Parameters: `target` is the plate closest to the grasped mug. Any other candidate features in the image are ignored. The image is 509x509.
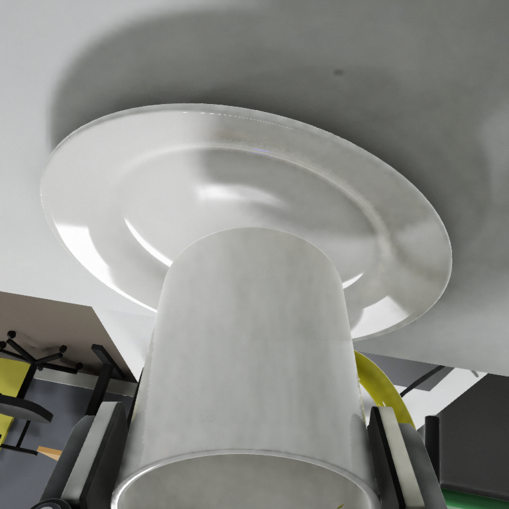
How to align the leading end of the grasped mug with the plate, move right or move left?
Left
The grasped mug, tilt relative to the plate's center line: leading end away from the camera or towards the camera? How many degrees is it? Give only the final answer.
Away, 20°
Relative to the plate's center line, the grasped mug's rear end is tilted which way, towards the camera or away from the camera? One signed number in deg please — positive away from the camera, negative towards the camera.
-20
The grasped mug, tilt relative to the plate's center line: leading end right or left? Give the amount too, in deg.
Left, 7°
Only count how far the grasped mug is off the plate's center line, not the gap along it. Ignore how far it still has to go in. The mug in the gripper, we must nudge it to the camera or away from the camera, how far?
Away from the camera, 1.7 mm.
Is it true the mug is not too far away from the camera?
Yes
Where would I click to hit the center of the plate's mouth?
(238, 264)
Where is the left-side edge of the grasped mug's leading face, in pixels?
(166, 282)
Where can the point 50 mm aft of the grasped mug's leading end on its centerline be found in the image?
(250, 386)
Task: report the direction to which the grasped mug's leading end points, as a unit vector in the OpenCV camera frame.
[0.02, -0.64, 0.77]
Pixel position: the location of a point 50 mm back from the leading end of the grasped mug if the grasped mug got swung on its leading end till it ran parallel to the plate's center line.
(229, 402)
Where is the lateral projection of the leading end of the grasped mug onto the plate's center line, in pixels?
(232, 291)
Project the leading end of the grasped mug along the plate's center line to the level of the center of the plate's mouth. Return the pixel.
(258, 267)
